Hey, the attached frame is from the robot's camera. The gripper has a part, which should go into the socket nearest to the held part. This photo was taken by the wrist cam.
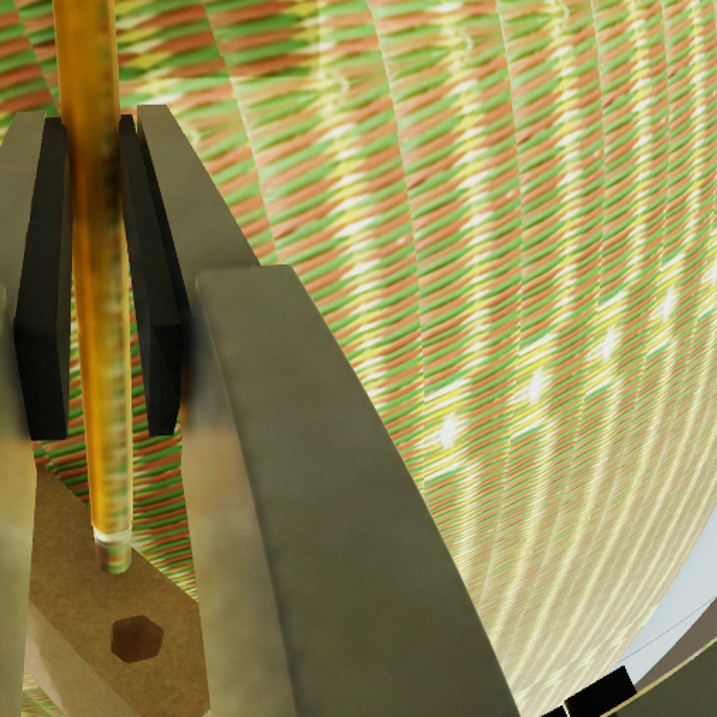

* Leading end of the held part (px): (114, 564)
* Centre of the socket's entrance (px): (135, 638)
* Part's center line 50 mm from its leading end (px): (105, 363)
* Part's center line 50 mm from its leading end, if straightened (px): (124, 367)
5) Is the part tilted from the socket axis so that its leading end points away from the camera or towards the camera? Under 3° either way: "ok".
ok
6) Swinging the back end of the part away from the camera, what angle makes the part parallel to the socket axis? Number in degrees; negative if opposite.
-1
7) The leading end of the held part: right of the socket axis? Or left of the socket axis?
Left
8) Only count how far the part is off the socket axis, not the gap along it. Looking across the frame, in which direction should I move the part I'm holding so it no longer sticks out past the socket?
To the right.
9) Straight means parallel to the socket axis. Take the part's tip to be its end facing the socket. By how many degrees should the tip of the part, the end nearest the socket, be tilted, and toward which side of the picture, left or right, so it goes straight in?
3° to the left
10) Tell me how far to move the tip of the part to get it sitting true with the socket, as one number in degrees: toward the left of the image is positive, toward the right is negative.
3°
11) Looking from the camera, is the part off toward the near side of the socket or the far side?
Far side
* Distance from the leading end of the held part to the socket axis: 8 mm
